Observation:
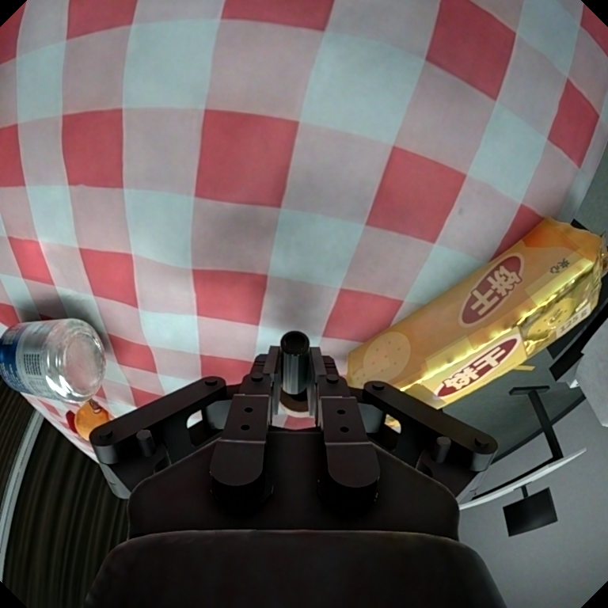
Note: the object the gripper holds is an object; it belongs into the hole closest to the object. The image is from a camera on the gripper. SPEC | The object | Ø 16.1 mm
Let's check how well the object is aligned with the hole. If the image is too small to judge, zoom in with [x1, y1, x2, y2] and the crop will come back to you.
[250, 320, 360, 430]
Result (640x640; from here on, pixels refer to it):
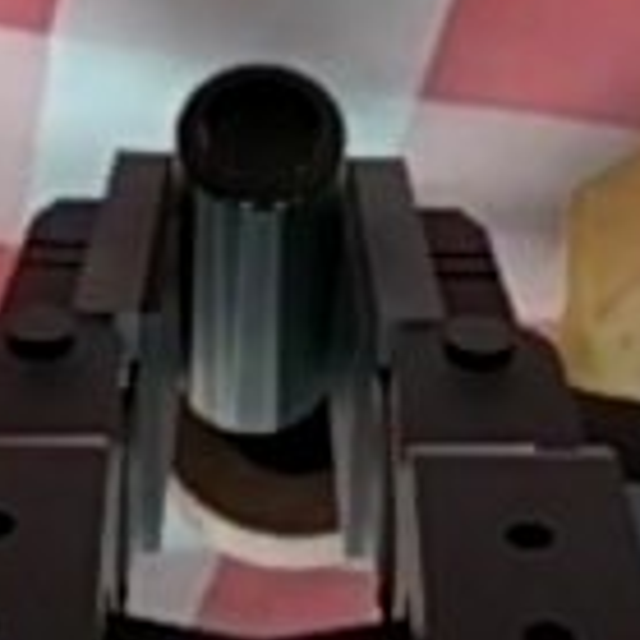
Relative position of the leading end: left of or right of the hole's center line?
left
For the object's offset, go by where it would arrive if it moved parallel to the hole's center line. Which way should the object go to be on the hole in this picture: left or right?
right
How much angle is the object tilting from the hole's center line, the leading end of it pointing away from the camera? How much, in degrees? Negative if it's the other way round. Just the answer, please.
-8
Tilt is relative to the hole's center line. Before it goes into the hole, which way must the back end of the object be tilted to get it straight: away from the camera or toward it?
The back end must be tilted 8° toward the camera.
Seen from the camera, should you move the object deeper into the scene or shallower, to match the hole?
Deeper
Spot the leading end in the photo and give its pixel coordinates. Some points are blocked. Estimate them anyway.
(254, 362)
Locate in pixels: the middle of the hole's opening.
(295, 396)
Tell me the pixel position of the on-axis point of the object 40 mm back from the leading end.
(260, 153)
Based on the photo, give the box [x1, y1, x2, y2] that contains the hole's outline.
[214, 320, 377, 474]
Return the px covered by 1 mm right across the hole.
9.1
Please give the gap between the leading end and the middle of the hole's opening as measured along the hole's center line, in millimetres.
15.2 mm
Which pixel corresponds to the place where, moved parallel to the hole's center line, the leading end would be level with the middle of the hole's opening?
(252, 401)
